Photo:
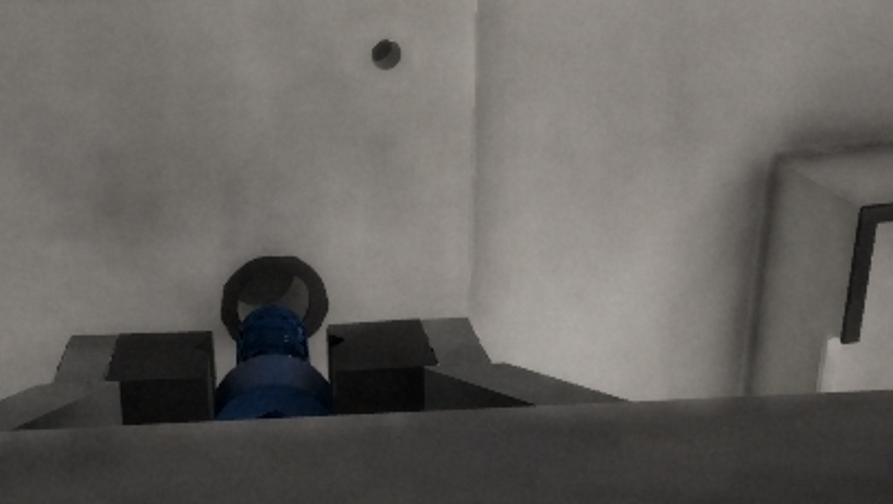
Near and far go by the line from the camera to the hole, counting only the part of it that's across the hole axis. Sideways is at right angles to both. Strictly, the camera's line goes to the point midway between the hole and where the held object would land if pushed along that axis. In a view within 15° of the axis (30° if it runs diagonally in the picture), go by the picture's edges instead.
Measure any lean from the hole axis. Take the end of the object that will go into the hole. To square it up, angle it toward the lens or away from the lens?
Toward the lens
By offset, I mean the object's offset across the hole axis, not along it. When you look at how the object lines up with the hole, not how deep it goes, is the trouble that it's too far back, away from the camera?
Yes
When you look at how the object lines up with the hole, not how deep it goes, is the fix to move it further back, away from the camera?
No
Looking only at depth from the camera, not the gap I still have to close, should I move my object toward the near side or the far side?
Toward the near side.
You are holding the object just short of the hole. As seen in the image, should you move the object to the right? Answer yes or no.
Yes
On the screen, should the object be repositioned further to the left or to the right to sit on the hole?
It should be repositioned further to the right.
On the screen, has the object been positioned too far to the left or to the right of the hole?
It has been positioned too far to the left.
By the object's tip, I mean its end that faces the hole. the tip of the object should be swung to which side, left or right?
left
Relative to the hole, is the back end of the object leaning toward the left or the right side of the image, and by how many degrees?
Toward the left side, 8 degrees
